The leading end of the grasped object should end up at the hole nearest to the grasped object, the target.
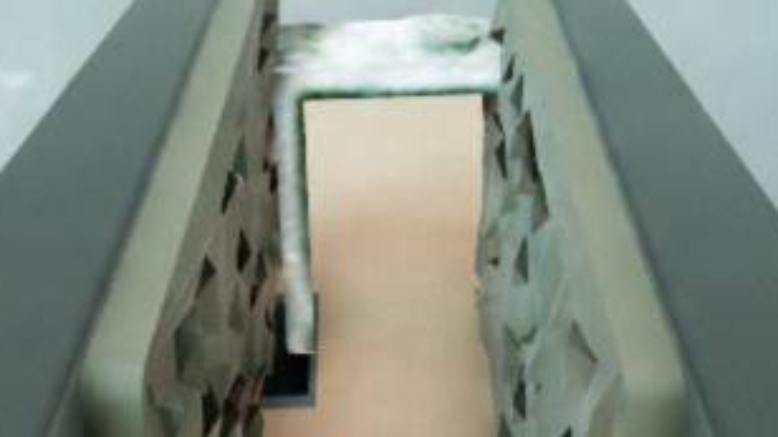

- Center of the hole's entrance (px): [279, 346]
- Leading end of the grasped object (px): [300, 329]
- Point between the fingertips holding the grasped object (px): [383, 129]
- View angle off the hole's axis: 54°
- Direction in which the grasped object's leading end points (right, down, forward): [-0.01, 0.88, 0.48]
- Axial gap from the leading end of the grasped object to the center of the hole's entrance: 1.4 mm
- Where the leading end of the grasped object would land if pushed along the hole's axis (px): [301, 344]
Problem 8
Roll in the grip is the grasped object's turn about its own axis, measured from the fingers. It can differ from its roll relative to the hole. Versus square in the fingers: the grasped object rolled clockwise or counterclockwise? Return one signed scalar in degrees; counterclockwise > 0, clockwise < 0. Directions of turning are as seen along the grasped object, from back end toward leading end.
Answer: 5
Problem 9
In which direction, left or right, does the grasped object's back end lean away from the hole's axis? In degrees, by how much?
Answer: 0°
